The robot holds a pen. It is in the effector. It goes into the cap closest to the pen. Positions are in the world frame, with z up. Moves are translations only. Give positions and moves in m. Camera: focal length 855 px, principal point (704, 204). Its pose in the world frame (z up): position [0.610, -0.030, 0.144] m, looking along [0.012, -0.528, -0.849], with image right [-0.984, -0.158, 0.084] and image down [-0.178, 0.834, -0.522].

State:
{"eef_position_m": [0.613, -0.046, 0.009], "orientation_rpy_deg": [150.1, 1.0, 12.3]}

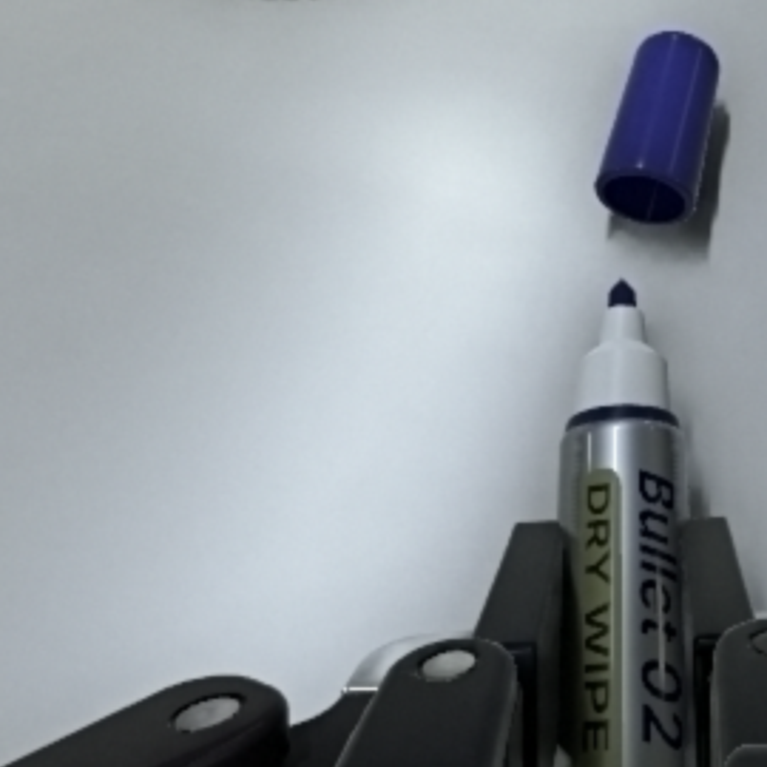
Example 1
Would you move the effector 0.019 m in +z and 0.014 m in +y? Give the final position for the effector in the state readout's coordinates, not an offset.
[0.613, -0.032, 0.028]

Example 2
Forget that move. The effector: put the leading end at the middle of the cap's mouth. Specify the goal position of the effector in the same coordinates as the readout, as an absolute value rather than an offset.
[0.613, -0.064, 0.005]

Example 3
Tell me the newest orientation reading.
[150.1, 1.0, 12.3]
